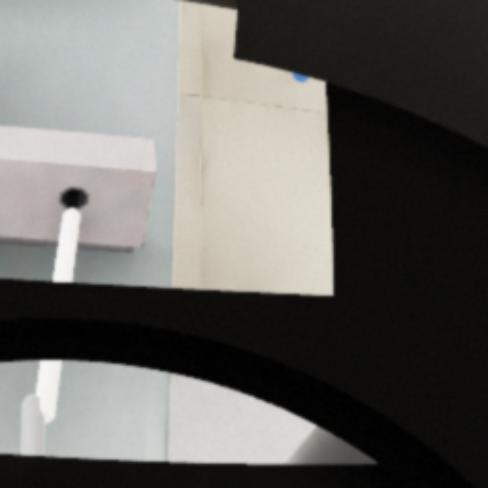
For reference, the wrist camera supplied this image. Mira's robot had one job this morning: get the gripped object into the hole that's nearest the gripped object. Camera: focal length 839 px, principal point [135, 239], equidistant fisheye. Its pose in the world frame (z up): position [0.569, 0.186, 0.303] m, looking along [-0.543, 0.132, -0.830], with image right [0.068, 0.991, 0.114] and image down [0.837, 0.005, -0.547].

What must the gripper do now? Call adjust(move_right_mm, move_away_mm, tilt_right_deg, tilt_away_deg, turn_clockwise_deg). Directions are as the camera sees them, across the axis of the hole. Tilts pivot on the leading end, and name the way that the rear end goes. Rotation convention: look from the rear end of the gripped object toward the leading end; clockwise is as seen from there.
adjust(0.6, 0.0, 0, -1, 0)
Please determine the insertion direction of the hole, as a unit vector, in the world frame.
[-0.95, 0.06, -0.30]
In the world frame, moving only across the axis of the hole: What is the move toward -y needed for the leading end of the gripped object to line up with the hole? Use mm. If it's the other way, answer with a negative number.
-0.6
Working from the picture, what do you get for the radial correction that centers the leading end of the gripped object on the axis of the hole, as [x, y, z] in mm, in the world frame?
[0.0, 0.6, 0.1]
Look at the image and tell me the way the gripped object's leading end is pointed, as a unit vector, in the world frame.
[-0.95, 0.07, -0.29]
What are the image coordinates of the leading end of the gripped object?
[71, 212]
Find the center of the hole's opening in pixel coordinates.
[74, 198]
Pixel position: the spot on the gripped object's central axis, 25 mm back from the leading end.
[69, 259]
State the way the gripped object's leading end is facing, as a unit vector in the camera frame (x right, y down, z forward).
[-0.03, -0.64, 0.77]
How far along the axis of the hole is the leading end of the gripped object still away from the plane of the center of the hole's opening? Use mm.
7.9 mm
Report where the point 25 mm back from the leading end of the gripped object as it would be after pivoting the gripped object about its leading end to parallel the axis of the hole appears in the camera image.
[70, 258]
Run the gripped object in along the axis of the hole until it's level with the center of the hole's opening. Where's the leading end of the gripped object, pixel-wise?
[72, 198]
